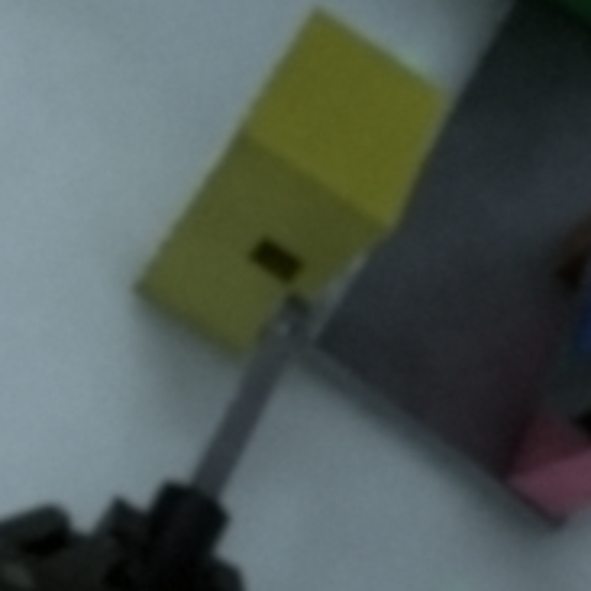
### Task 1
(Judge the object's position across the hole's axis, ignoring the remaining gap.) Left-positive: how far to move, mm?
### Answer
8.6 mm
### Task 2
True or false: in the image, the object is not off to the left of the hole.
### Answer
True
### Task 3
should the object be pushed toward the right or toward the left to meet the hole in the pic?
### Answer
toward the left
